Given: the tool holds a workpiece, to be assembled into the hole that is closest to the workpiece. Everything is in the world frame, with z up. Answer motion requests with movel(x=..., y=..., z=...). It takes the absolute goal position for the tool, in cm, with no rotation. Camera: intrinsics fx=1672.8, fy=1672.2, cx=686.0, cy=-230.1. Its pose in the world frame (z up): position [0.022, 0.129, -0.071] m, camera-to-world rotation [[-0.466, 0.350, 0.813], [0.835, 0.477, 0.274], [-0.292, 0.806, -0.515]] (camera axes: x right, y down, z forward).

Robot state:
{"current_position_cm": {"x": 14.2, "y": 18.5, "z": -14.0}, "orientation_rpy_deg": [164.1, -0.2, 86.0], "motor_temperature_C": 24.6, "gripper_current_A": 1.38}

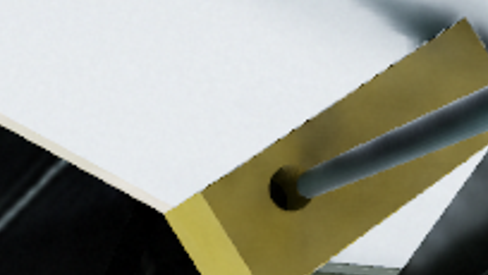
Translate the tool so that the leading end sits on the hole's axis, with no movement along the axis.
movel(x=14.2, y=18.3, z=-13.9)
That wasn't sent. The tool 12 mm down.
movel(x=14.2, y=18.5, z=-15.2)
